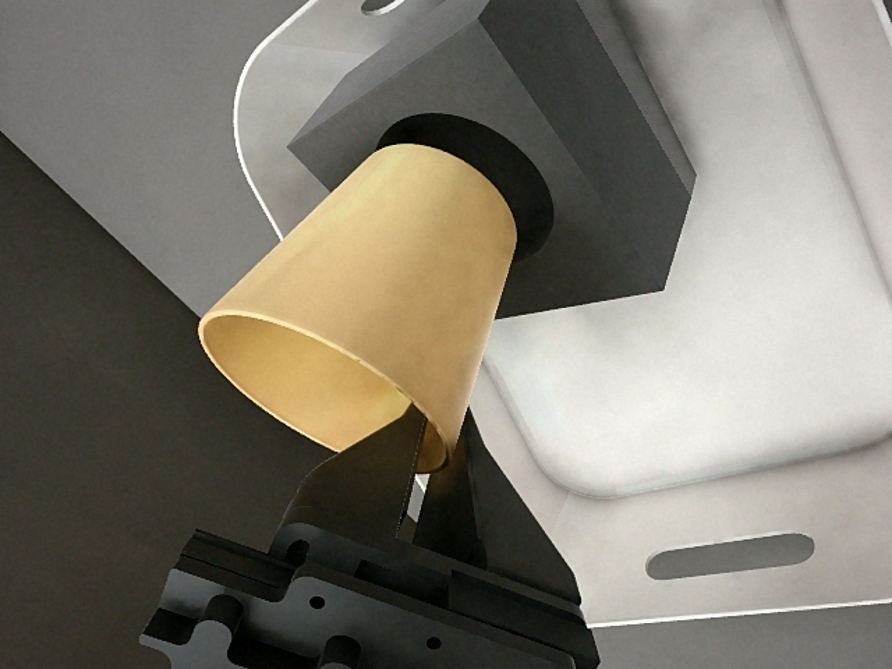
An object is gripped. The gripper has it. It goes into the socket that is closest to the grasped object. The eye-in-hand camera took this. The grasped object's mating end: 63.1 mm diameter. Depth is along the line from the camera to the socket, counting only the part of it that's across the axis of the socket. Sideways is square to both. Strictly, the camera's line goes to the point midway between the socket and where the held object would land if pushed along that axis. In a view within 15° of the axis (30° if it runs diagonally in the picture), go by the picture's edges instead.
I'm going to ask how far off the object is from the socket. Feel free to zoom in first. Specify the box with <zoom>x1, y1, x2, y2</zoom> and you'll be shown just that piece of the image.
<zoom>230, 40, 760, 570</zoom>
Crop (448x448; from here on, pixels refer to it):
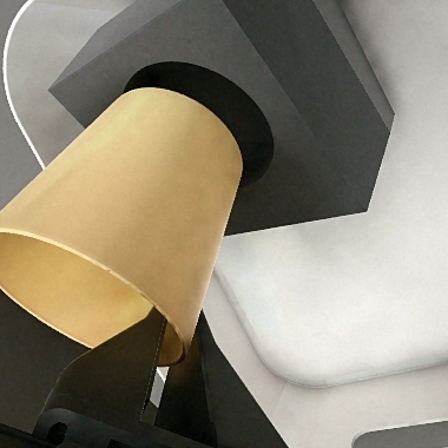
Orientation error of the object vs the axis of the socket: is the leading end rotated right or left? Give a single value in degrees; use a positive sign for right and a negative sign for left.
0.6
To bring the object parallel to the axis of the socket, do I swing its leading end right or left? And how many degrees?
Left, 0.6 degrees
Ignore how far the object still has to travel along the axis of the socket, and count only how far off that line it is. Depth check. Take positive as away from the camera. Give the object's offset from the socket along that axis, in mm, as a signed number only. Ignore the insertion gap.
+5.0
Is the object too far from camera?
Yes
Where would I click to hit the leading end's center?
(175, 146)
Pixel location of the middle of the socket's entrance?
(195, 132)
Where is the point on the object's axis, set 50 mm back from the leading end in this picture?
(116, 243)
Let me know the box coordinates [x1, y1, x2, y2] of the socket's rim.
[122, 61, 273, 189]
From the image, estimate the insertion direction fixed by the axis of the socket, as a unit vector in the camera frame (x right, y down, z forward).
[0.39, -0.78, 0.49]
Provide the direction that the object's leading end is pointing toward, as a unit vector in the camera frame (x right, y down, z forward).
[0.40, -0.77, 0.49]
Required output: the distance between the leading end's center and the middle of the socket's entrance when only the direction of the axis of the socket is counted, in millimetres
6.9 mm
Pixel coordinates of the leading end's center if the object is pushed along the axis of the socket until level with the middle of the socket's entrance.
(182, 134)
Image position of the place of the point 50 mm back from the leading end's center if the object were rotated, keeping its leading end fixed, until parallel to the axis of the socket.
(118, 244)
